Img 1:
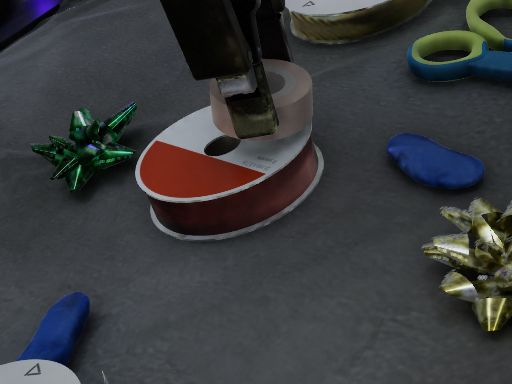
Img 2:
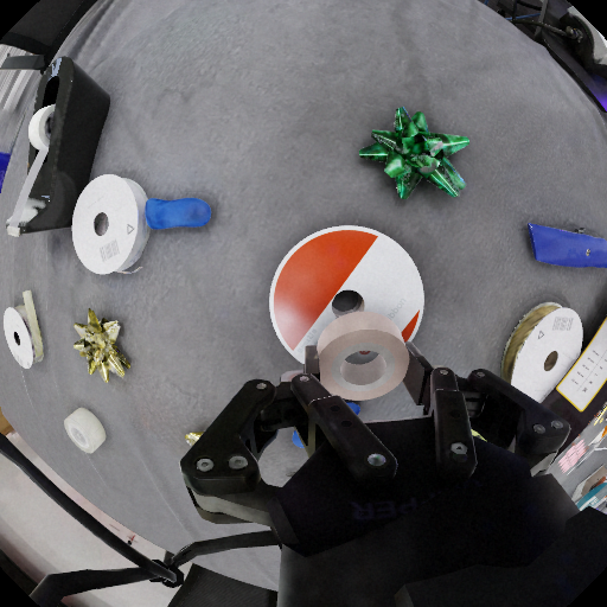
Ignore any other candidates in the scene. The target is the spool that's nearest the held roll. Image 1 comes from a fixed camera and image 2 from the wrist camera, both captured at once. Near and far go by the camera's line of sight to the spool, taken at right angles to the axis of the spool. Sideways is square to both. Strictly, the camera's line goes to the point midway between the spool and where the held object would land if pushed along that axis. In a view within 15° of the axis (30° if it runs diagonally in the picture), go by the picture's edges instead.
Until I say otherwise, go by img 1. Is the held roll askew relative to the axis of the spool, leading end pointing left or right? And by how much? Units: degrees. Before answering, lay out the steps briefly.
Leading end at [262, 114]
10 mm back along its center line: [261, 98]
If it were straight, that would be at [256, 98]
The difference has a component of 4.4 px right
At about 1.91 px/mm, that's 4.4 / 1.91 = 2.3 mm
Its tail end leans asin(2.3 / 10) = 13° that way, so its leading end points left
Answer: left, 13 deg
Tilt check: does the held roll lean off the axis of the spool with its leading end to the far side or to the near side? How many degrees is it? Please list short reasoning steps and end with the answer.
Leading end at [262, 114]
10 mm back along its center line: [261, 98]
If it were straight, that would be at [256, 98]
The difference has a component of 0.8 px to the near side
At about 0.85 px/mm, that's 0.8 / 0.85 = 0.9 mm
Its tail end leans asin(0.9 / 10) = 5° that way, so its leading end points to the far side
Answer: far side, 5 deg
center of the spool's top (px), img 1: [222, 144]
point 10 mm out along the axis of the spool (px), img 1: [216, 129]
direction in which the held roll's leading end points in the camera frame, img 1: [0.06, 0.82, 0.58]
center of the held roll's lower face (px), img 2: [360, 348]
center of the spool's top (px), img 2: [348, 306]
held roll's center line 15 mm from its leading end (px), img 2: [362, 364]
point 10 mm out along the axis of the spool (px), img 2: [349, 310]
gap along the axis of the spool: 9.4 mm
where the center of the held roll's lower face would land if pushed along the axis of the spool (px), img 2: [358, 342]
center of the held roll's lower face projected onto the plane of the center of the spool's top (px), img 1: [267, 129]
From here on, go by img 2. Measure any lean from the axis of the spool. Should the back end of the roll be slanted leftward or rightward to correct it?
It should be slanted rightward.
